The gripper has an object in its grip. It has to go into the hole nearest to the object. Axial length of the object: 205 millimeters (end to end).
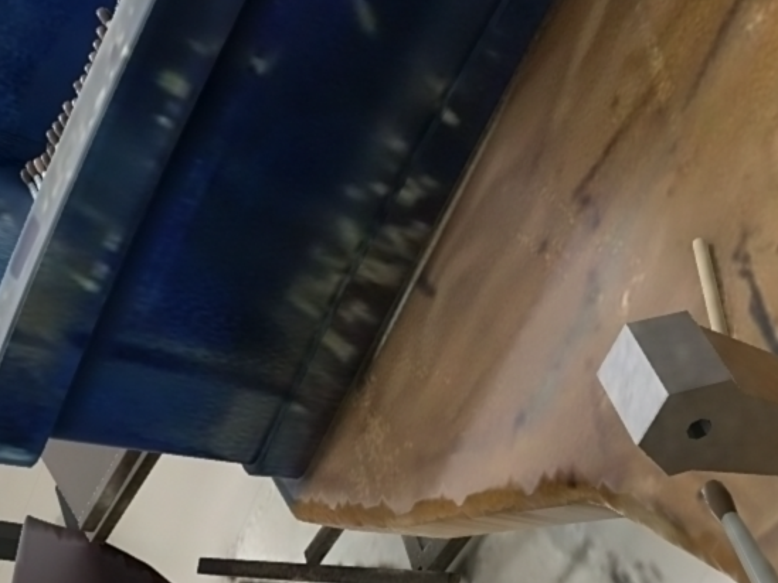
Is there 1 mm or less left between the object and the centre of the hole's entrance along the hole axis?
No
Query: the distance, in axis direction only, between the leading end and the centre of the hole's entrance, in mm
15.8 mm
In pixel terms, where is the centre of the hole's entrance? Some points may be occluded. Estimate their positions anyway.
(699, 429)
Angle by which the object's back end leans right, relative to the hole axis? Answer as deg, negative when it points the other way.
-0.2
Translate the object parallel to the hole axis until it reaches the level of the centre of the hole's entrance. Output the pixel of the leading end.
(683, 439)
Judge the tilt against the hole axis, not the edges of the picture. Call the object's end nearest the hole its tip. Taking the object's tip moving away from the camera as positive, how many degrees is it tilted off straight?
15.5°
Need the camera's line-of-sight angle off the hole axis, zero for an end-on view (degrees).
48.3 degrees
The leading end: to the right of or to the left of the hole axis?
Left
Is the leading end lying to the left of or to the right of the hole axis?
Left
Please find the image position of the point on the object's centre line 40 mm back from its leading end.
(760, 571)
